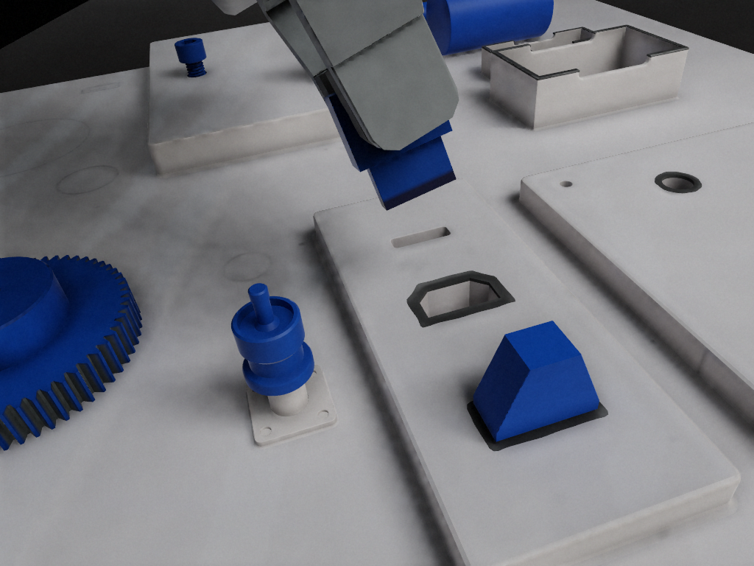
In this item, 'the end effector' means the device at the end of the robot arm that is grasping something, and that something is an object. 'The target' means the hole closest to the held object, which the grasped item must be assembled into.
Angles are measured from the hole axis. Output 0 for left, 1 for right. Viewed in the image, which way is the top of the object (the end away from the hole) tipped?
0

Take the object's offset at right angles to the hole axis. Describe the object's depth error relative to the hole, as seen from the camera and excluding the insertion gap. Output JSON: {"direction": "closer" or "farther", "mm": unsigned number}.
{"direction": "farther", "mm": 4}

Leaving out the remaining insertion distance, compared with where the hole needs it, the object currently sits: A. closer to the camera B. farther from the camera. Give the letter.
B

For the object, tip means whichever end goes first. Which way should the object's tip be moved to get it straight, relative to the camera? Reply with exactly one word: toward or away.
away

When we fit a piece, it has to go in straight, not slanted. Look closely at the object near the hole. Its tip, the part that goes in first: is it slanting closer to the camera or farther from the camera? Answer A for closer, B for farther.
A

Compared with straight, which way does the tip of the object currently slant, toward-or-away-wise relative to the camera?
Toward the camera

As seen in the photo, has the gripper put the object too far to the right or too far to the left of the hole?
It has put it too far to the left.

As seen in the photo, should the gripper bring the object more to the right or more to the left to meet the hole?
It should bring it more to the right.

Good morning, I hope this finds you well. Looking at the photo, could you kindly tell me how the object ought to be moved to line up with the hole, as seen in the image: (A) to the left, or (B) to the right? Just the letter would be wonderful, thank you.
B
